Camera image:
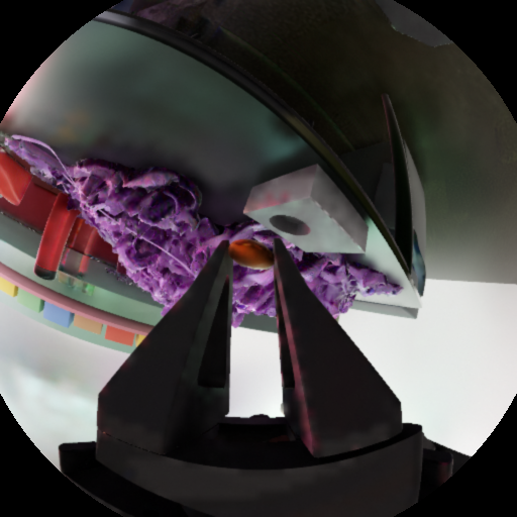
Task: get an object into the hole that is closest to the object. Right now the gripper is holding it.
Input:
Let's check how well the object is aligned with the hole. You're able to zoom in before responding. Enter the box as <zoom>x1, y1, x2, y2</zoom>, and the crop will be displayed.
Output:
<zoom>170, 130, 340, 300</zoom>
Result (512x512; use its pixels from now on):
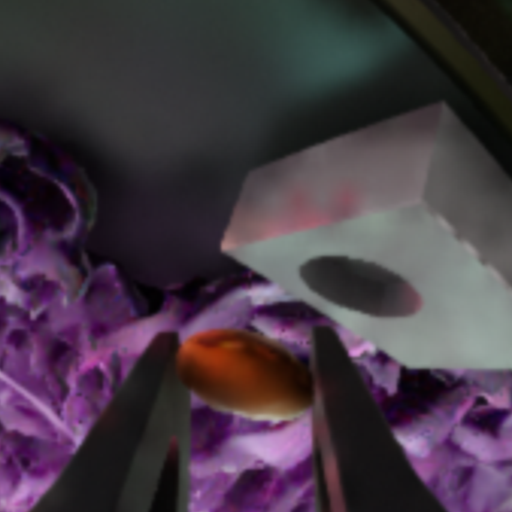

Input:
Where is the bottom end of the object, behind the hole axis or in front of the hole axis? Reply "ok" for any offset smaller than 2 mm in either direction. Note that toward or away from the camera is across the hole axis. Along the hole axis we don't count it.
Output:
In front

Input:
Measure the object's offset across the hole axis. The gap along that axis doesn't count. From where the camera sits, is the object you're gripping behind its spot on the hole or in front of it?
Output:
In front

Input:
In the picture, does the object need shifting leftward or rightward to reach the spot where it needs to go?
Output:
It needs shifting rightward.

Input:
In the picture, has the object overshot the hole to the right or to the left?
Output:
It has overshot to the left.

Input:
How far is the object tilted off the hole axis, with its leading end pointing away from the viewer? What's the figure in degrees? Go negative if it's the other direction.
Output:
1

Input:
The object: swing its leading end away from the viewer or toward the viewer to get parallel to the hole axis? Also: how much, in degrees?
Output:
Toward, 1 degree
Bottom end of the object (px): [257, 335]
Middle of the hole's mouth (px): [360, 289]
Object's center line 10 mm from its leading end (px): [239, 399]
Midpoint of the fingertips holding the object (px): [247, 356]
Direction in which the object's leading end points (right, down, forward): [0.26, -0.94, 0.22]
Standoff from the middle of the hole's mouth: 17 mm
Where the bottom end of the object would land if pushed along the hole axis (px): [290, 236]
